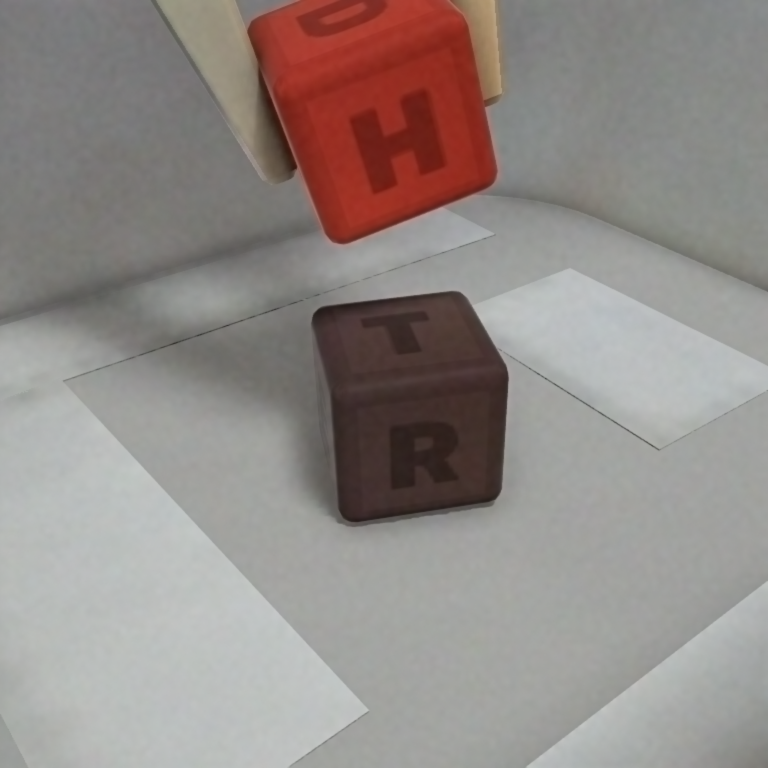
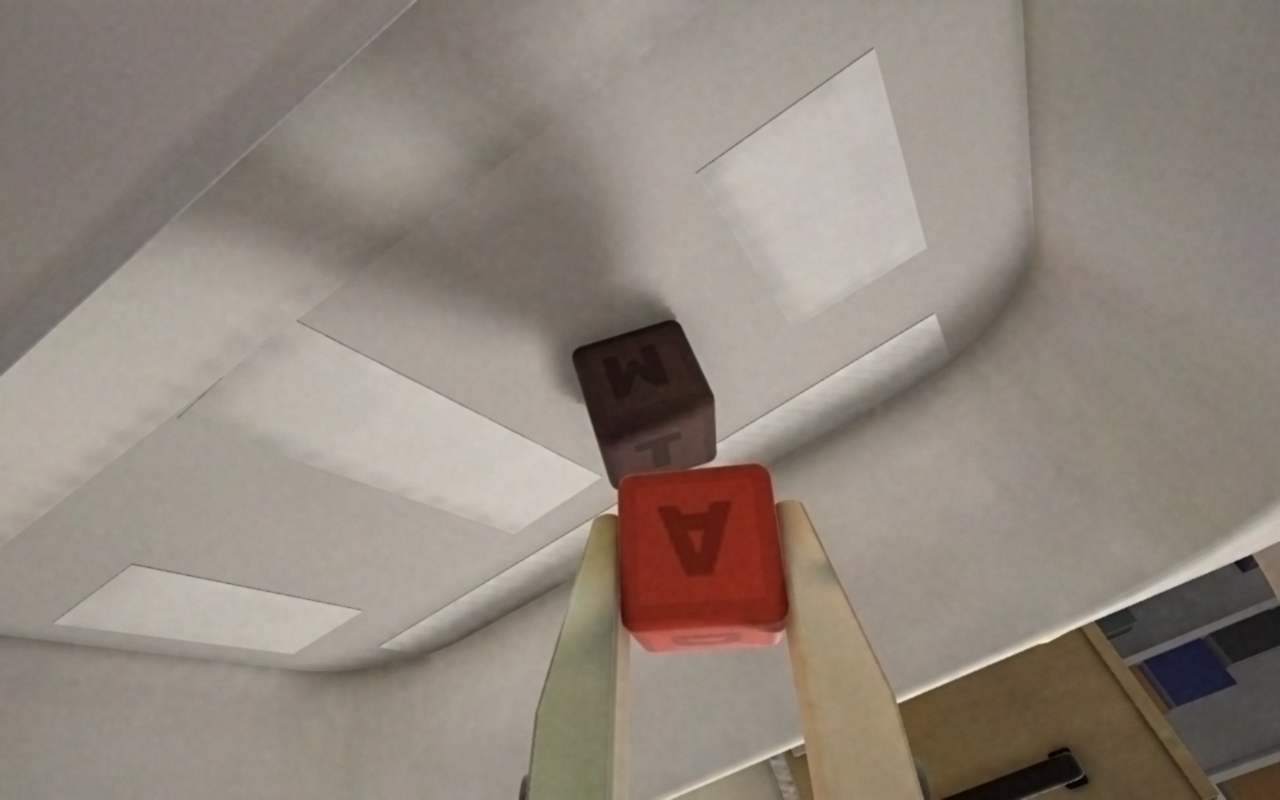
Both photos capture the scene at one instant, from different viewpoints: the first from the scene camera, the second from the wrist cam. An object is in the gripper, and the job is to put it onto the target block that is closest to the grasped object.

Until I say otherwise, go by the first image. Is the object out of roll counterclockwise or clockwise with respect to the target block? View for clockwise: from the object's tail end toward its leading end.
counterclockwise
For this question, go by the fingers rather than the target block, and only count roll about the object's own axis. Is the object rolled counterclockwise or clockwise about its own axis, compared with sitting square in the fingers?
counterclockwise
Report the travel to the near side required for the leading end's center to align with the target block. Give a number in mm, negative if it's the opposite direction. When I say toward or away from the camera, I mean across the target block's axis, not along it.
17.4
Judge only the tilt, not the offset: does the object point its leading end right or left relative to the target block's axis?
right
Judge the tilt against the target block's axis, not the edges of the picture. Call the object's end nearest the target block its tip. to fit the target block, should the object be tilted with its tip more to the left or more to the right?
left
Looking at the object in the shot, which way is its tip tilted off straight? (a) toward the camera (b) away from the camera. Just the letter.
b
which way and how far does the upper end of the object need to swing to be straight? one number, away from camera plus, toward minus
+10°
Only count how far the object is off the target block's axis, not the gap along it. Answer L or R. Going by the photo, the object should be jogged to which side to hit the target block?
R
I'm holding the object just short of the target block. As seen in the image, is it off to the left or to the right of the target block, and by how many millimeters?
To the left, 1.3 mm
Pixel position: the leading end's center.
(395, 181)
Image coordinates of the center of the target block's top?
(404, 332)
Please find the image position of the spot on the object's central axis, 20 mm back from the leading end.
(367, 89)
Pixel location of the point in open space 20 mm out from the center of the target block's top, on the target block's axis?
(403, 239)
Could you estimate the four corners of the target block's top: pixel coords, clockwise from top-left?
(313, 303), (462, 286), (507, 364), (335, 387)
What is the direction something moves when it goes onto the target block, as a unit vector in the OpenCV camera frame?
[0.03, 0.83, 0.56]
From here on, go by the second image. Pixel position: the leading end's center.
(696, 491)
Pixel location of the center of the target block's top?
(663, 451)
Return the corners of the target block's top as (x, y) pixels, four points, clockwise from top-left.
(600, 437), (714, 401), (717, 463), (617, 495)
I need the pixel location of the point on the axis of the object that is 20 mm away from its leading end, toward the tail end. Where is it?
(703, 573)
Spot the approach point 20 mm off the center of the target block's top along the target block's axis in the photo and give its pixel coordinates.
(685, 510)
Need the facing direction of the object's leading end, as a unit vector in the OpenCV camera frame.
[-0.04, -0.87, 0.49]
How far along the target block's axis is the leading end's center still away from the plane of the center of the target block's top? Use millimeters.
24.6 mm
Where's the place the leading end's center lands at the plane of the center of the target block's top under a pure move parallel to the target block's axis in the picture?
(665, 414)
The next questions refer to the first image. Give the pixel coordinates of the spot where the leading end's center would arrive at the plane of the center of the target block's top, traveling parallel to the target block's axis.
(397, 290)
